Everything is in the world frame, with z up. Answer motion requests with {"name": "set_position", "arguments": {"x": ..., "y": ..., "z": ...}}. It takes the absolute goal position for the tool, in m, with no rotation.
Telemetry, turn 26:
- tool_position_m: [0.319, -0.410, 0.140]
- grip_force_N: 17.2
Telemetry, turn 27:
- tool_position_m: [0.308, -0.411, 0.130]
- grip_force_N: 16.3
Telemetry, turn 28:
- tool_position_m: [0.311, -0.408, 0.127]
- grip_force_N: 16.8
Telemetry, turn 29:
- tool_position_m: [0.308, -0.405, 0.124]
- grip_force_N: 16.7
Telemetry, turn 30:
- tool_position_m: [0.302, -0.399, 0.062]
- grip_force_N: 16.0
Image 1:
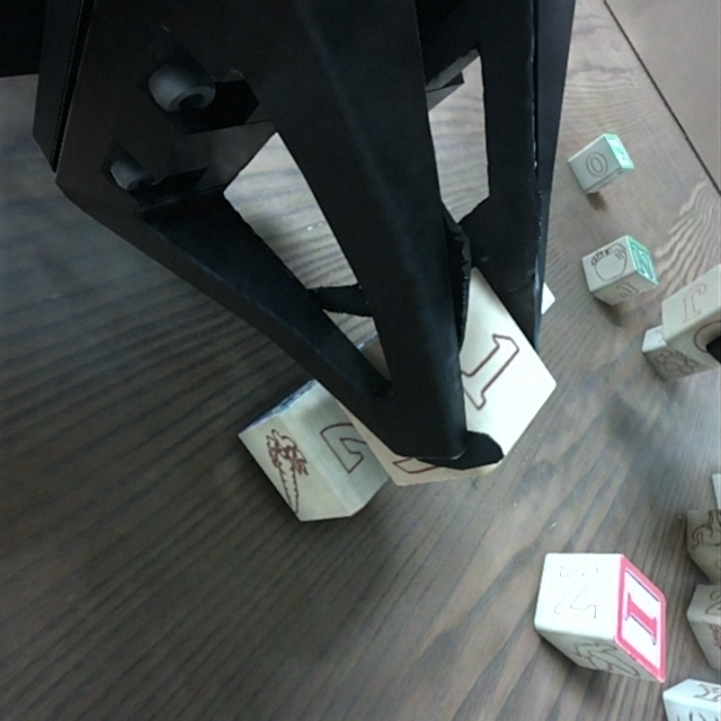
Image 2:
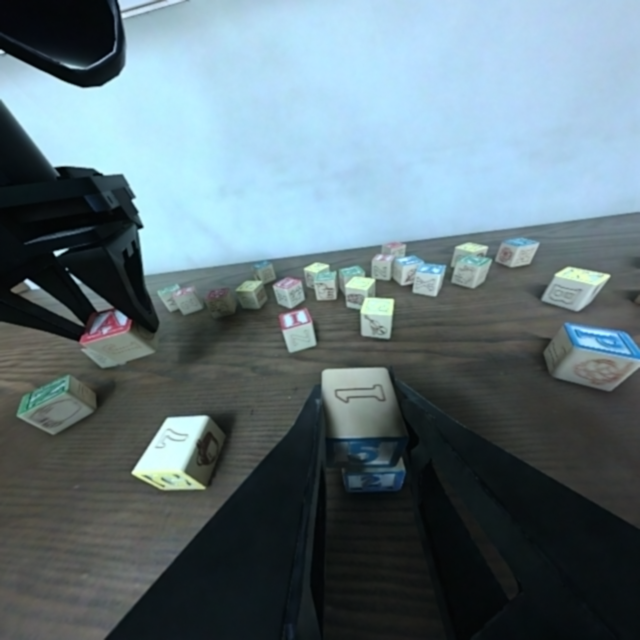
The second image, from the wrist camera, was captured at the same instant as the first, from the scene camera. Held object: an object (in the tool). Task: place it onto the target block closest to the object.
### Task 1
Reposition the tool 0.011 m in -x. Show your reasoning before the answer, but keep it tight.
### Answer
Now at [0.302, -0.399, 0.062]
Move by [-0.011, 0.000, 0.000]
x: 0.302 - 0.011 = 0.291
y: -0.399 + 0.000 = -0.399
z: 0.062 + 0.000 = 0.062
Answer: {"name": "set_position", "arguments": {"x": 0.291, "y": -0.399, "z": 0.062}}
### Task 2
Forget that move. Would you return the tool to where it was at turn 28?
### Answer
{"name": "set_position", "arguments": {"x": 0.311, "y": -0.408, "z": 0.127}}
